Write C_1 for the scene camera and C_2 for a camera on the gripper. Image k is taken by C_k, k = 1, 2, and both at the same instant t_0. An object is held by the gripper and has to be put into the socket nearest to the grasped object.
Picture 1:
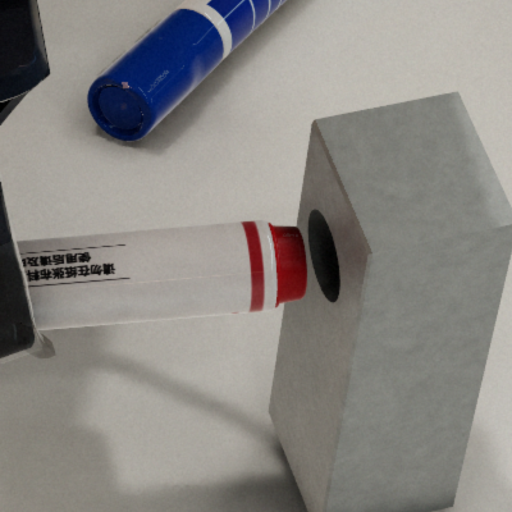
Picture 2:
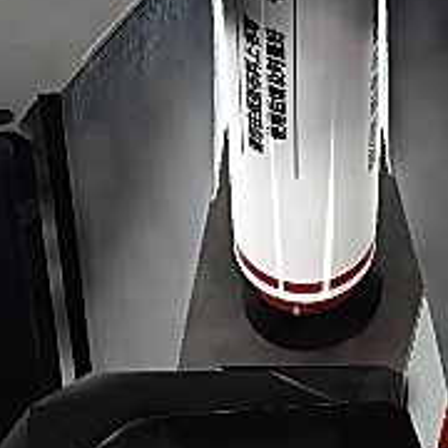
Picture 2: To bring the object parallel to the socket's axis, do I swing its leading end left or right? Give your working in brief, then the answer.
Leading end at [304, 270]
30 mm back along its center line: [303, 117]
If it were straight, that would be at [256, 113]
The difference has a component of 43.7 px right
At about 10.04 px/mm, that's 43.7 / 10.04 = 4.4 mm
Its back end leans asin(4.4 / 30) = 8° that way, so its leading end points left
=> Right
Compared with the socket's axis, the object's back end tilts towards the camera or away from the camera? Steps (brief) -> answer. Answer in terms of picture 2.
If it were straight, the object would be seen about 33° from end-on
It's seen about 30° from end-on
Its back end leans 33 - 30 = 3° towards the camera, so its leading end points away from the camera
=> Towards
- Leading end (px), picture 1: [301, 261]
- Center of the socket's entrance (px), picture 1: [323, 255]
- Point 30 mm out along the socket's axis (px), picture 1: [154, 291]
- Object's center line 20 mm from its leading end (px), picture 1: [184, 271]
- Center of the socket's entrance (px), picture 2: [312, 289]
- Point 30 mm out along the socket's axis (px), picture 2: [266, 136]
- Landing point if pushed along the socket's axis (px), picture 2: [309, 289]
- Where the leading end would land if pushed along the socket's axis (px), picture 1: [324, 256]
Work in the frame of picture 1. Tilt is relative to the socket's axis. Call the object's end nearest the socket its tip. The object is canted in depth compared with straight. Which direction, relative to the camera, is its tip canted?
Toward the camera
